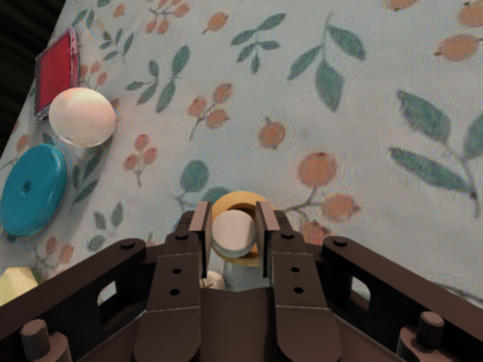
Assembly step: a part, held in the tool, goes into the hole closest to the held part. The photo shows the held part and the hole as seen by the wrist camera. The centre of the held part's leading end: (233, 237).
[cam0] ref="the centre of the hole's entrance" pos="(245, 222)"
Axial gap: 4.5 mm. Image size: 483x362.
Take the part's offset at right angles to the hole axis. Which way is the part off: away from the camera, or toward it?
toward

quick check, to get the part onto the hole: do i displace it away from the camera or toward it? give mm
away from the camera, 13 mm
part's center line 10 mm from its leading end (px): (233, 229)
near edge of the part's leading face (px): (226, 257)
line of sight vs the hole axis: 26.2°
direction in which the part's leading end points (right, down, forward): [-0.02, 0.54, 0.84]
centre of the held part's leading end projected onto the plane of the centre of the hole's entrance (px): (232, 240)
